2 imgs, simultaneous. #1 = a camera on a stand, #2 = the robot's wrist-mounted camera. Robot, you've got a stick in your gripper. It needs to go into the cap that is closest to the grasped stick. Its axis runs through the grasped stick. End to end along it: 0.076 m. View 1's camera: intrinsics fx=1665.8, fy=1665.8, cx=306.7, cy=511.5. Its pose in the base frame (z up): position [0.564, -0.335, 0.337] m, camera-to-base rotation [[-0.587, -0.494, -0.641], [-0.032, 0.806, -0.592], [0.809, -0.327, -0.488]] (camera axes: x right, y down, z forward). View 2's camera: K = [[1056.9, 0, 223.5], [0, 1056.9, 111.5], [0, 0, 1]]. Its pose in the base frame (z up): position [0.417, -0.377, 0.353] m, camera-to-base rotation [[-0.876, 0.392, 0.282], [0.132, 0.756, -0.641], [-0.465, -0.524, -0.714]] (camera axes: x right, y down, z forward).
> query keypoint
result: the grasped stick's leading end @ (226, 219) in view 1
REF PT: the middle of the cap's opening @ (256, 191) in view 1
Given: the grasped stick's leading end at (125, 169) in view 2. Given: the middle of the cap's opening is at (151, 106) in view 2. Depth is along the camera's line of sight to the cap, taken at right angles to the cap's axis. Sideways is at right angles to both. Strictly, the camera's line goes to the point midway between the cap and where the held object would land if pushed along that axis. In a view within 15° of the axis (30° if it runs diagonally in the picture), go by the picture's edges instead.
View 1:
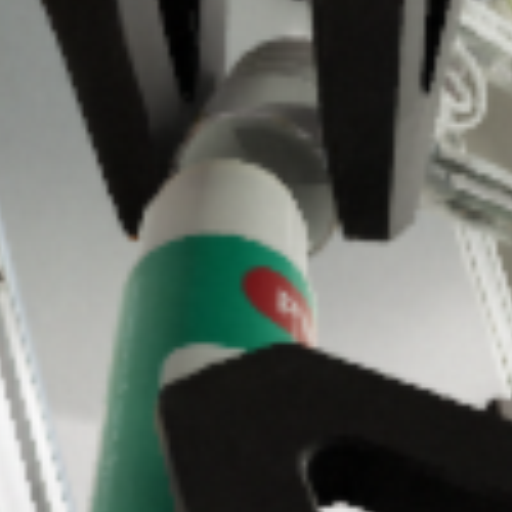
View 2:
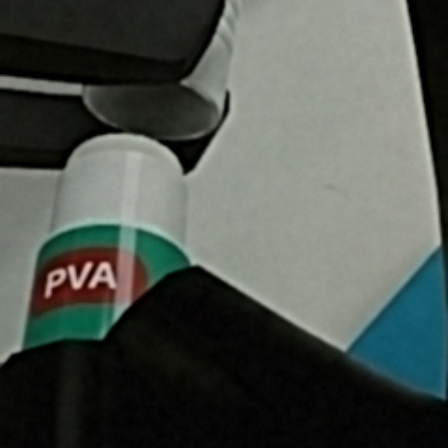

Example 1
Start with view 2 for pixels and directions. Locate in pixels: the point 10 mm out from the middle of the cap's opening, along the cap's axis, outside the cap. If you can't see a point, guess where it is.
(138, 171)
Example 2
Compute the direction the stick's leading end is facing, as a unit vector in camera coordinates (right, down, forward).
[0.02, -0.74, 0.68]
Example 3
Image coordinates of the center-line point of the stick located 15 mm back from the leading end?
(115, 262)
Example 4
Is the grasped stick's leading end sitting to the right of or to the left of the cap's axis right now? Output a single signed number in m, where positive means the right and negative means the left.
-0.002
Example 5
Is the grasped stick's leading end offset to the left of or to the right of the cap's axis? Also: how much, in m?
0.002 m left
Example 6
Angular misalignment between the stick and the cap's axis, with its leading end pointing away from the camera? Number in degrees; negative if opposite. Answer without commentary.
15
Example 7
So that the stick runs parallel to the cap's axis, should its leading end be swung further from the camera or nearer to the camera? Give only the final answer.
nearer
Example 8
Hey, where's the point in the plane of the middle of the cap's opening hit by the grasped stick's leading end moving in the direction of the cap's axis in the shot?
(138, 105)
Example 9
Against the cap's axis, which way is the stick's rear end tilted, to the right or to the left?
right
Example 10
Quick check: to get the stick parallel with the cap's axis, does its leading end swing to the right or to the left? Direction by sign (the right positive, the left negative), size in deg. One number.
5
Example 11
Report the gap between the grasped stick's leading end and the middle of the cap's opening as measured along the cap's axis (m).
0.010
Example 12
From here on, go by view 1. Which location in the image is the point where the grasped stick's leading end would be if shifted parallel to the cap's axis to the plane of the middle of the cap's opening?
(252, 176)
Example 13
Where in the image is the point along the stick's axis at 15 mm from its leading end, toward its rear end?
(218, 307)
